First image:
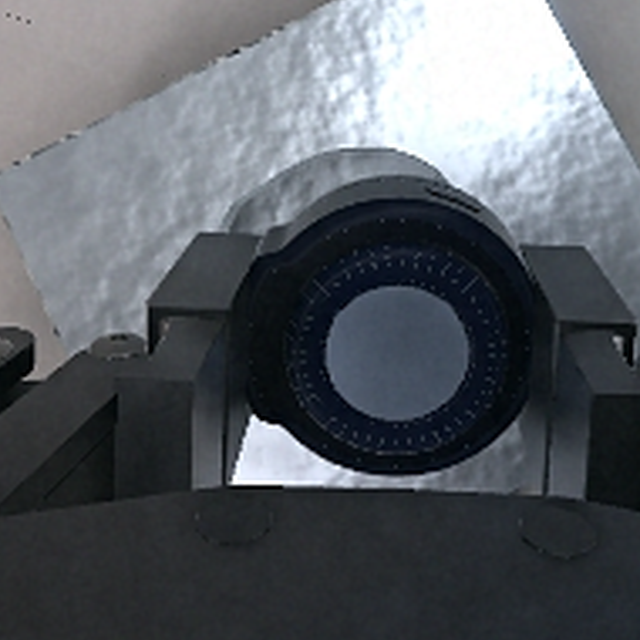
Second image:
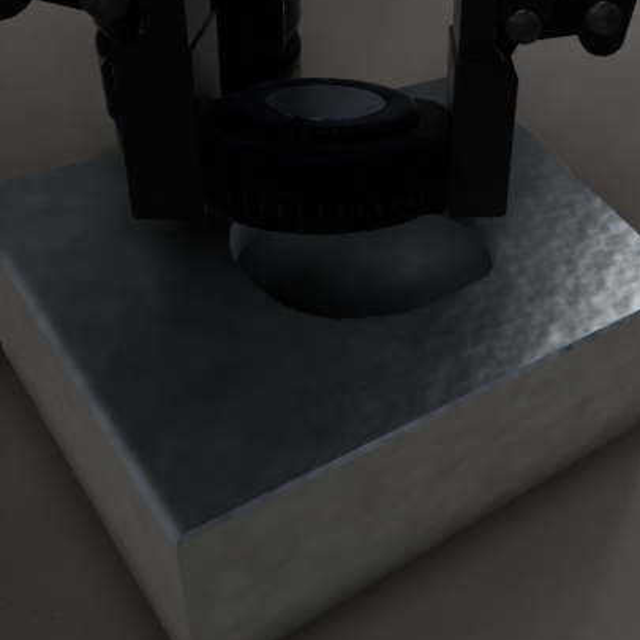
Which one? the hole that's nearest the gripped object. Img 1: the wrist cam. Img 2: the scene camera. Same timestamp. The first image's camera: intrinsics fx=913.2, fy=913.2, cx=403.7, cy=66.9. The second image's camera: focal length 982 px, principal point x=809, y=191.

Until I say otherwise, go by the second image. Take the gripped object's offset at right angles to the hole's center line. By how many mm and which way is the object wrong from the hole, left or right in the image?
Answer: 4.5 mm left
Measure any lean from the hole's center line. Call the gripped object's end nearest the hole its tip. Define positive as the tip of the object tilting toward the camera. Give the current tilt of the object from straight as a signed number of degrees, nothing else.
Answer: 17
